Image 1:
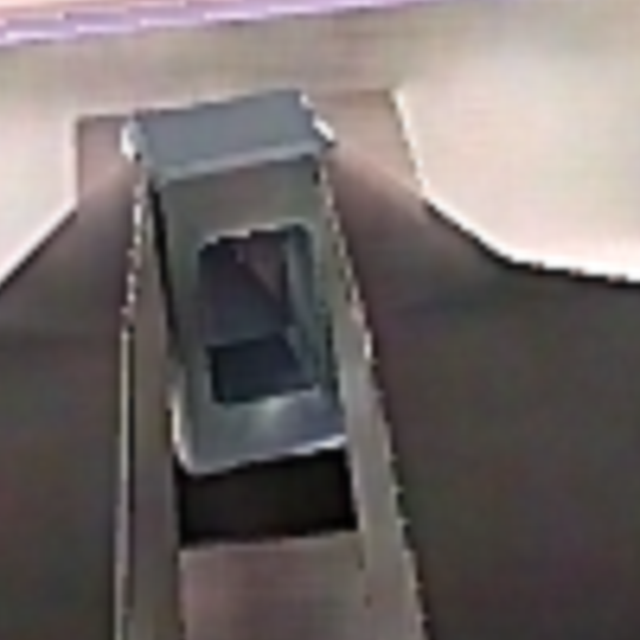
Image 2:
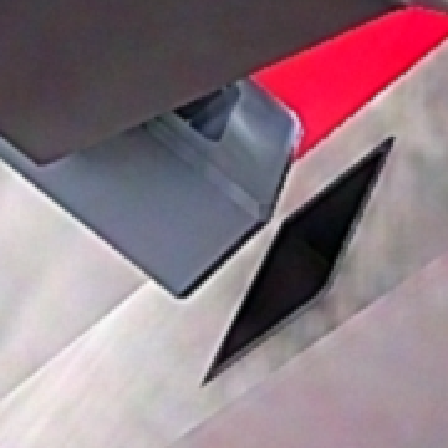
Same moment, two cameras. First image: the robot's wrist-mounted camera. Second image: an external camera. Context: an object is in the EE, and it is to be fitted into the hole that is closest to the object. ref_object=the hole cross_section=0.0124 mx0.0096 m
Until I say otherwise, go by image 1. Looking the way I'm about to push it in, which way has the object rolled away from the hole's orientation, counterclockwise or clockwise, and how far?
Counterclockwise, 9°.

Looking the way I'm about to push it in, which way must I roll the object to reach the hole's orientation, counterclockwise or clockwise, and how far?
Clockwise, 9°.

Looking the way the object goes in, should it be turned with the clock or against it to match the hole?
With it

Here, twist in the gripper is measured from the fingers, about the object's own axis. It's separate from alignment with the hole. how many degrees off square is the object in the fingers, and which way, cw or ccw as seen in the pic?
11° ccw
